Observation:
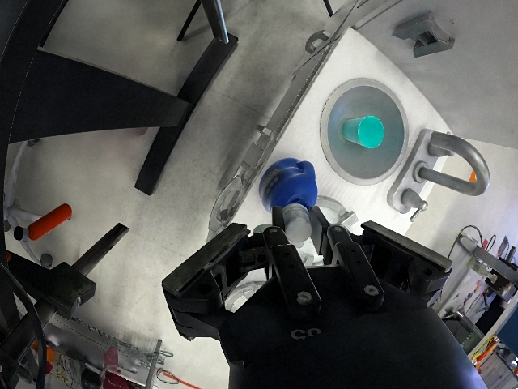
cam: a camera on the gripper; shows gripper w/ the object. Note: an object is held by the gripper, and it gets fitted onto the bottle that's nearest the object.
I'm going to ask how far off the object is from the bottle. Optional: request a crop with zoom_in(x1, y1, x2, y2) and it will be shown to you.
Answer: zoom_in(240, 160, 340, 260)
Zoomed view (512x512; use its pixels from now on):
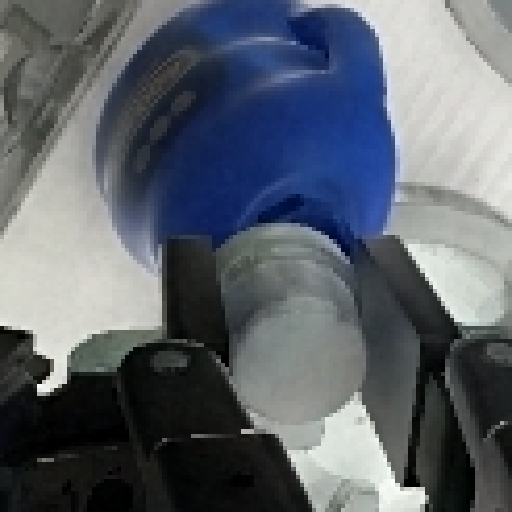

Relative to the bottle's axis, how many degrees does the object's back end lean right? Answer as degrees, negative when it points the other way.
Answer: -5

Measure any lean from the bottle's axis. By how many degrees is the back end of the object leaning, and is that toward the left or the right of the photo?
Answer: 5°, toward the left.

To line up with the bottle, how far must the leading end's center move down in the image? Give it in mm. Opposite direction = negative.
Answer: 6.1
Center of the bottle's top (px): (307, 256)
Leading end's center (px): (275, 295)
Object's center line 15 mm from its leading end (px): (291, 339)
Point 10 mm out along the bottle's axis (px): (322, 276)
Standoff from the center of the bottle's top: 31.3 mm
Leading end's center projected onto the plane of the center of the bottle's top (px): (233, 227)
